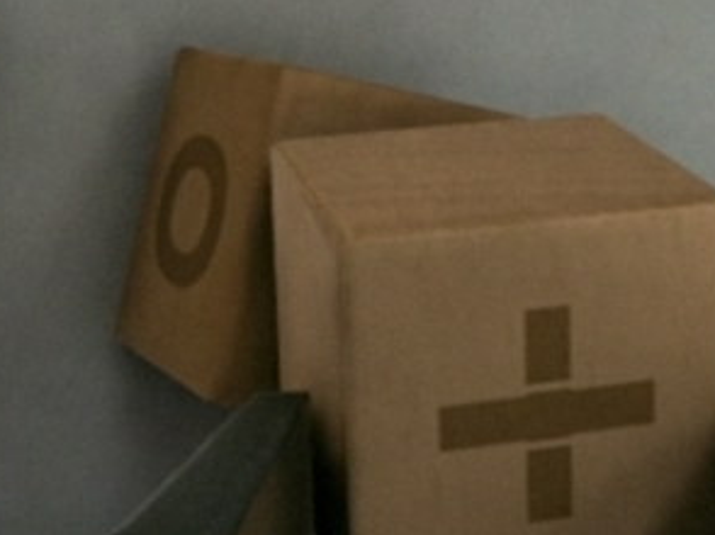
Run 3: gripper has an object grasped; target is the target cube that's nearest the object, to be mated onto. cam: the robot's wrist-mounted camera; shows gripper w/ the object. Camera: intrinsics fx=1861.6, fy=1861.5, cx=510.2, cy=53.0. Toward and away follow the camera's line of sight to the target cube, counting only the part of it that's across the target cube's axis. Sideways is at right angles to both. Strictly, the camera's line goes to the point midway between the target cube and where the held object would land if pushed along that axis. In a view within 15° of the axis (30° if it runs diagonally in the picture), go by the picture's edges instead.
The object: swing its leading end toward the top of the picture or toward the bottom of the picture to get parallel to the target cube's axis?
Down

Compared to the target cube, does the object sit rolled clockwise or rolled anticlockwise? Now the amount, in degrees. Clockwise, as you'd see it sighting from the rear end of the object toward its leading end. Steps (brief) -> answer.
Across its leading end, its midline runs from (275, 307) to (605, 270)
Matched to the target cube, that would run from (281, 255) to (598, 319)
So it's rolled about 18° anticlockwise
Answer: 18 deg anticlockwise

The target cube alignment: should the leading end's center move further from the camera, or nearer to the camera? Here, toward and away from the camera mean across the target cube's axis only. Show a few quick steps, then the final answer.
Leading end at (444, 288), target cube at (400, 260)
Gap along the axis ≈ 5.3 mm
Pushed straight on, it lands at (419, 278)
Its miss has a component of 23.9 px further from the camera
Scale that way ≈ 9.9 px/mm
Offset = 23.9 / 9.9 = 2.4 mm
Answer: Nearer

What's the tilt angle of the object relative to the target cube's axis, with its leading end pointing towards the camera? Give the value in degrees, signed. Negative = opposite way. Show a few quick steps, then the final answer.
Leading end at (444, 288)
30 mm back along its center line: (549, 414)
If it were straight, that would be at (624, 357)
The difference has a component of 45.0 px nearer to the camera
At about 11.49 px/mm, that's 45.0 / 11.49 = 3.9 mm
Its rear end leans asin(3.9 / 30) = 7° that way, so its leading end points further from the camera
Answer: -7
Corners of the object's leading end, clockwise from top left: (268, 138), (604, 109), (606, 425), (282, 469)
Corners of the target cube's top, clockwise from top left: (282, 60), (577, 127), (509, 445), (205, 406)
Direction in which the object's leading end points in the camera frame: [-0.29, -0.19, 0.94]
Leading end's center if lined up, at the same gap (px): (425, 270)
